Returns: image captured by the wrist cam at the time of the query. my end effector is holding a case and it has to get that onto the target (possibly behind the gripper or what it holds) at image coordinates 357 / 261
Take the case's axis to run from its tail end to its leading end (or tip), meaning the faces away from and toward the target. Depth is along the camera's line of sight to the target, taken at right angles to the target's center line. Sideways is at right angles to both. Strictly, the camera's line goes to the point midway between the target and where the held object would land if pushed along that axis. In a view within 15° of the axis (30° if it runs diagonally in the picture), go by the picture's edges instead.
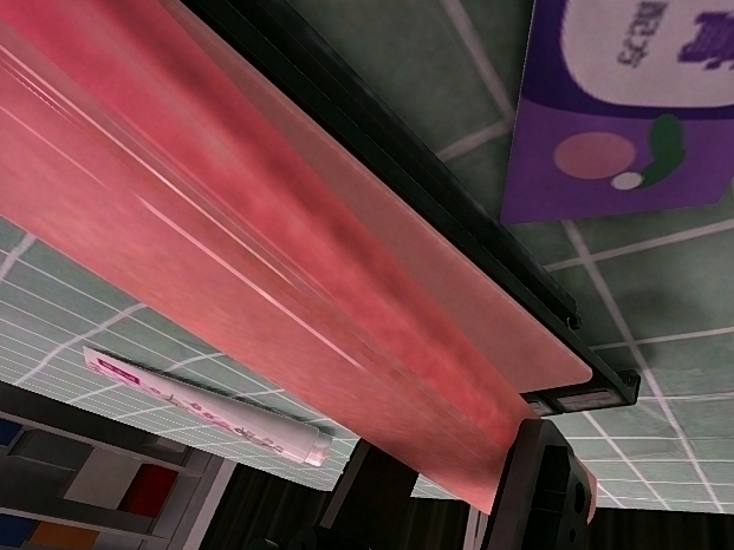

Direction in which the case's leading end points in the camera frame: [0.29, -0.82, 0.49]
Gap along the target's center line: 23.8 mm
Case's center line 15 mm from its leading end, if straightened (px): [350, 388]
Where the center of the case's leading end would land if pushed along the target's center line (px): [397, 249]
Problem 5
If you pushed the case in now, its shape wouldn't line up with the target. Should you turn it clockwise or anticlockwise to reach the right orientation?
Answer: Turn it anticlockwise.
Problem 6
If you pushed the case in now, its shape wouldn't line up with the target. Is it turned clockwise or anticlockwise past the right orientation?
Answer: It's turned clockwise past it.
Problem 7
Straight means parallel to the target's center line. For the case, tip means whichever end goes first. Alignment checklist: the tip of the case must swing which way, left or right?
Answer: left
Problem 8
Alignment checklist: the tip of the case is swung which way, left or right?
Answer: right
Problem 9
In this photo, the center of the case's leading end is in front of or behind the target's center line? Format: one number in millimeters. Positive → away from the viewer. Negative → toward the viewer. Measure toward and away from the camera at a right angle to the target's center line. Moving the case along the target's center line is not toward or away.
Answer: -11.1
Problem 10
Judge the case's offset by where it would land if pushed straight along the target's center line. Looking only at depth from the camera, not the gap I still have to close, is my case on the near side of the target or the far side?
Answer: It's on the near side.
